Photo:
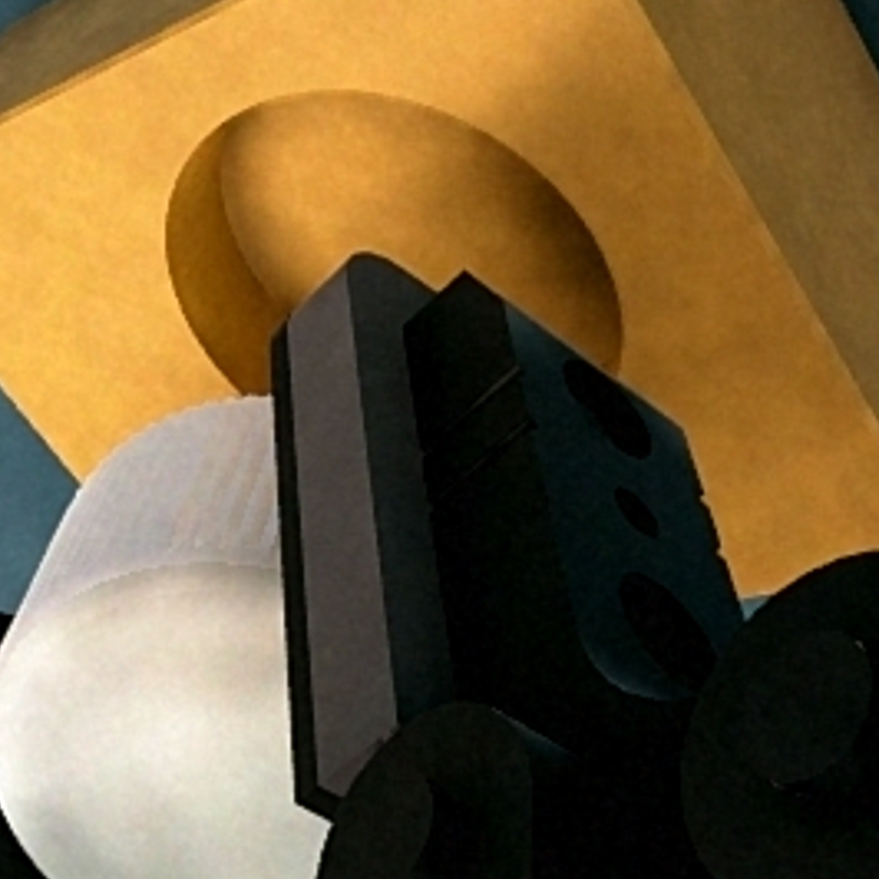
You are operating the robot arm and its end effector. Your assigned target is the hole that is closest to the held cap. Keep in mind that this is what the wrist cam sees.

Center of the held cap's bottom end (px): [297, 612]
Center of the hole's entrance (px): [384, 301]
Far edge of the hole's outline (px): [309, 444]
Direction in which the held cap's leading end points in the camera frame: [0.19, -0.50, 0.84]
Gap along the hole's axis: 30.2 mm
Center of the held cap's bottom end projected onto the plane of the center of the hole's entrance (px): [445, 332]
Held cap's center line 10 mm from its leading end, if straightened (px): [237, 726]
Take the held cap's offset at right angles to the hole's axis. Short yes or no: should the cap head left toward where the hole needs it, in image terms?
Yes
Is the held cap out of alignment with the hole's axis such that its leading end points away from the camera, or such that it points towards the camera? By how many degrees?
17° away
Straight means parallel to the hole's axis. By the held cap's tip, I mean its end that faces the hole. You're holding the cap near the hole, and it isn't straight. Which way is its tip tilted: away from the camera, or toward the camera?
away
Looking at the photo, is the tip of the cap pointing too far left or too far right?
It's pointing too far left.
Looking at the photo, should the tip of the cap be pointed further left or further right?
It should be pointed further right.
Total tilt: 18°
